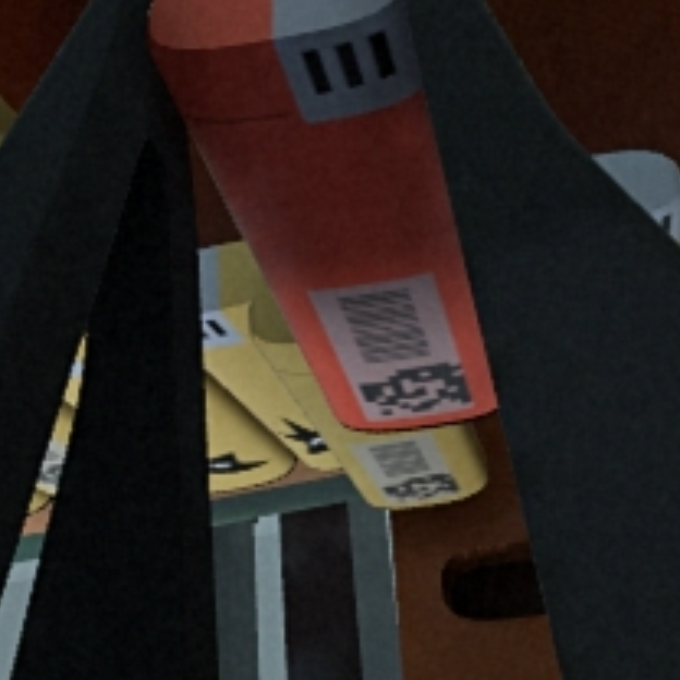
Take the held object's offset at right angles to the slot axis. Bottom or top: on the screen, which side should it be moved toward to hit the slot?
bottom
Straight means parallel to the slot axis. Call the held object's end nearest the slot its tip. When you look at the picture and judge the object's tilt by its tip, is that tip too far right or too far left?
The tip is too far right.
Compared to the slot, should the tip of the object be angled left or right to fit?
Left.
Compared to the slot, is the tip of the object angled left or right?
Right.
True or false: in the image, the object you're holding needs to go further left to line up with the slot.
False
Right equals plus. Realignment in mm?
4.6 mm
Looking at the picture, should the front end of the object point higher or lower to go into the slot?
higher
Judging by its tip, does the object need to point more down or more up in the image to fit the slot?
up
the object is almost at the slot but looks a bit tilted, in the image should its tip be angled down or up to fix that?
its tip should be angled up.
